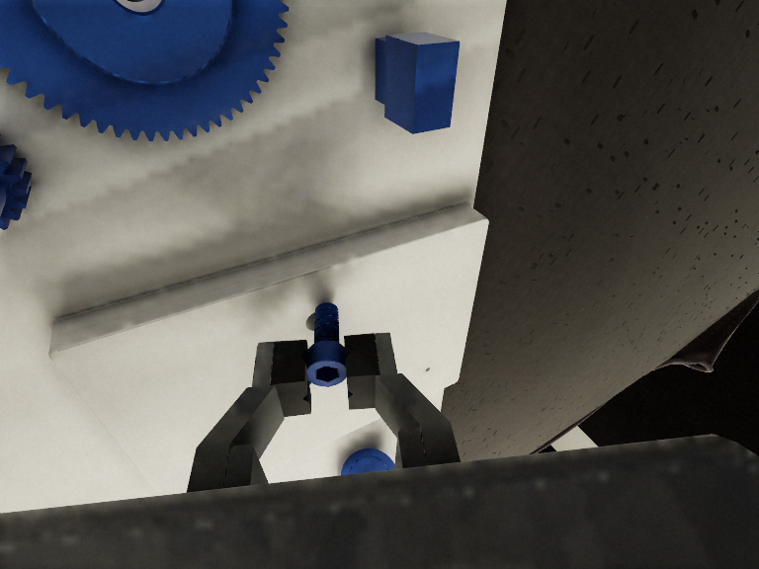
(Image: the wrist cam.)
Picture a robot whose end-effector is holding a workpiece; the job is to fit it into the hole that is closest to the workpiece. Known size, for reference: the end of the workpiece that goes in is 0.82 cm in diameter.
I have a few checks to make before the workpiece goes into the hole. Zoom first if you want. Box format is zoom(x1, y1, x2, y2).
zoom(280, 240, 420, 380)
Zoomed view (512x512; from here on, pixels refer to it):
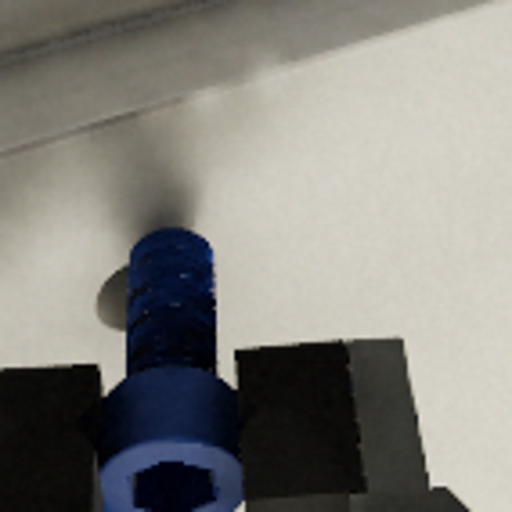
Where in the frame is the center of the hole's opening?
[139, 295]
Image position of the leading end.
[171, 255]
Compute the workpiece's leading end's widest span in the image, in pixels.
87
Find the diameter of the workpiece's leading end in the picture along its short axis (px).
63
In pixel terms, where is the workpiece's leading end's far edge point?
[186, 284]
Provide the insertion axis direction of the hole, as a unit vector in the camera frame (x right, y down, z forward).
[-0.47, -0.56, 0.68]
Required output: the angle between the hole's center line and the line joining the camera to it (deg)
46
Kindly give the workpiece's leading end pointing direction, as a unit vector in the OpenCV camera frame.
[-0.10, -0.63, 0.77]
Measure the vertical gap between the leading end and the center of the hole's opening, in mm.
2.6
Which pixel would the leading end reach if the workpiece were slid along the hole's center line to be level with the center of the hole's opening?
[161, 239]
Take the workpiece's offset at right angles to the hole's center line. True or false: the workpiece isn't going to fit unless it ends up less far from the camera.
False
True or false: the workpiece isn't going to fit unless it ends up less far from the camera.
False
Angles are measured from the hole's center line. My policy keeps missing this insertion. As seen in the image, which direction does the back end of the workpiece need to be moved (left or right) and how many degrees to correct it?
Right, 21 degrees
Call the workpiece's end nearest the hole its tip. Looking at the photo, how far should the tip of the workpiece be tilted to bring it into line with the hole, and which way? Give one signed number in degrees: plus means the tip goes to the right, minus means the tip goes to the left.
-21°
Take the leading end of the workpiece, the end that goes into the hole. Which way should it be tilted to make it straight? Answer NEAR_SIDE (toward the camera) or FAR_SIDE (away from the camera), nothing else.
NEAR_SIDE
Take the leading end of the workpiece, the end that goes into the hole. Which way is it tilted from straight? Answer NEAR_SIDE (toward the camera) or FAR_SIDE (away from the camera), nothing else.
FAR_SIDE
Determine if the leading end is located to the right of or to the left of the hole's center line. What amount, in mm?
4.6 mm right
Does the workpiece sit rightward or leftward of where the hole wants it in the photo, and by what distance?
Rightward, 4.6 mm
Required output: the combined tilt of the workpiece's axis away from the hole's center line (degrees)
22
